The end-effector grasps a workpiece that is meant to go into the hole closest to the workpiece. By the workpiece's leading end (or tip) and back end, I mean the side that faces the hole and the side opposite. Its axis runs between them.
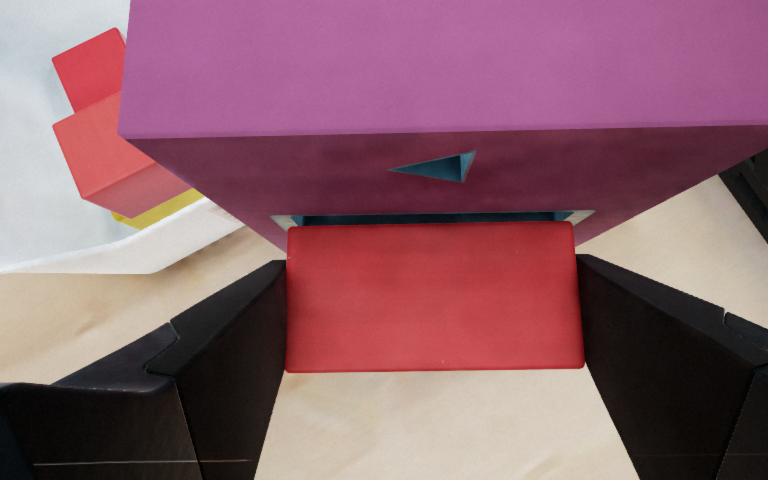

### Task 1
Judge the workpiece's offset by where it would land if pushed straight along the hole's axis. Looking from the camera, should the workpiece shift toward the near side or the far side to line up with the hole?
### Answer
Far side

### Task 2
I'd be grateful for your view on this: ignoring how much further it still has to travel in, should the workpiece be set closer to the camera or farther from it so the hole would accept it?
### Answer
farther
